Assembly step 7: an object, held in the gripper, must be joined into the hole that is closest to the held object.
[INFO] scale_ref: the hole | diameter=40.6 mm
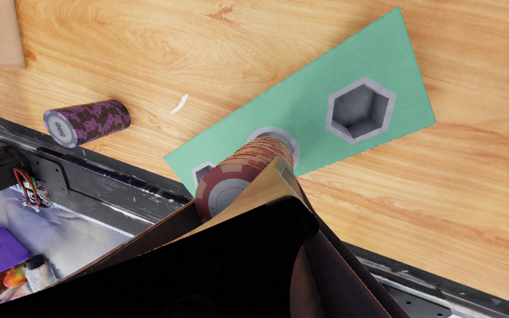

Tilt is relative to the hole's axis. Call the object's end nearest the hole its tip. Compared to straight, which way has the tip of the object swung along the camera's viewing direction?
Away from the camera
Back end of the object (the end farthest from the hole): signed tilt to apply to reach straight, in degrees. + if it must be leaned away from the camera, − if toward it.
10°
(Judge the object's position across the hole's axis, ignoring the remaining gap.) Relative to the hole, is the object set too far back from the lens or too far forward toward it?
Too far forward toward the lens, 6.8 mm.
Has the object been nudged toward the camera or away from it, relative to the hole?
Toward it
